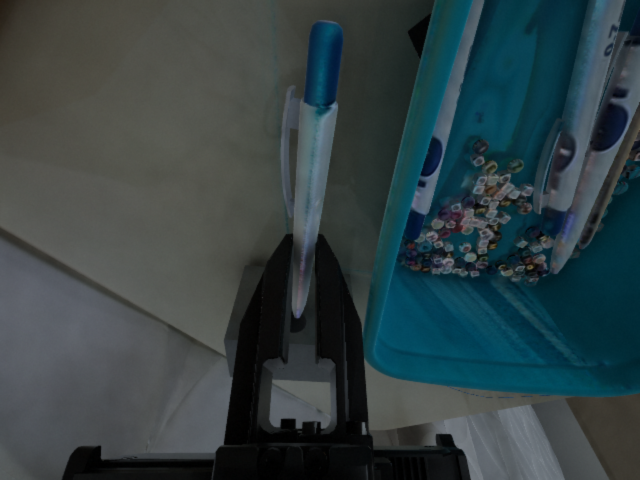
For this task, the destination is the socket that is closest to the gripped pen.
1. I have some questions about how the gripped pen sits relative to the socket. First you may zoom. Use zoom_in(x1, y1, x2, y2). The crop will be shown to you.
zoom_in(260, 240, 360, 340)
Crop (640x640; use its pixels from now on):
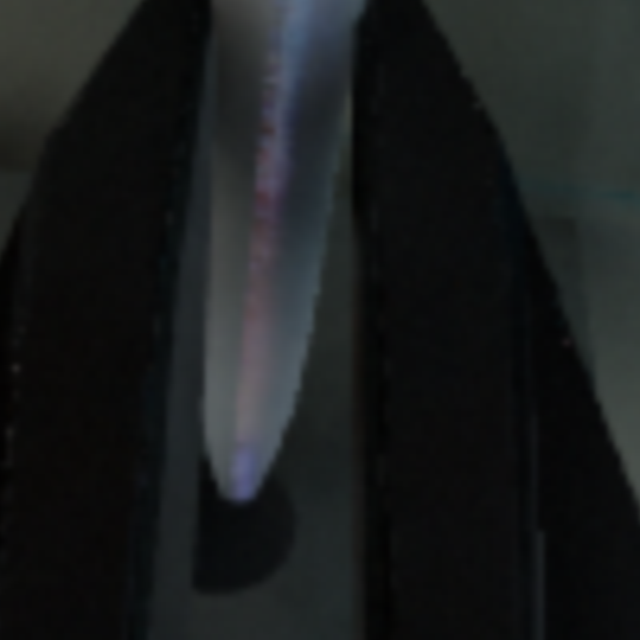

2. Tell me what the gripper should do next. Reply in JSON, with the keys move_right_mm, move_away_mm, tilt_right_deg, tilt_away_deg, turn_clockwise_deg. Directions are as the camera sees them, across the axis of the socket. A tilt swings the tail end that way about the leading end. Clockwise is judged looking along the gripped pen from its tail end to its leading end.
{"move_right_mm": -1.5, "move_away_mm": -2.7, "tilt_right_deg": 1, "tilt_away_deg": 6, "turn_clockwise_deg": 0}
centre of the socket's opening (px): [217, 522]
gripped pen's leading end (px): [237, 486]
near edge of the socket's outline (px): [209, 593]
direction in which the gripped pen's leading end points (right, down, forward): [-0.11, 0.70, 0.71]
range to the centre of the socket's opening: 17.7 cm
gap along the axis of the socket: 2.2 mm
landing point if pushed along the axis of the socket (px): [236, 500]
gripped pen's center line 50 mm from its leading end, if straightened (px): [285, 100]
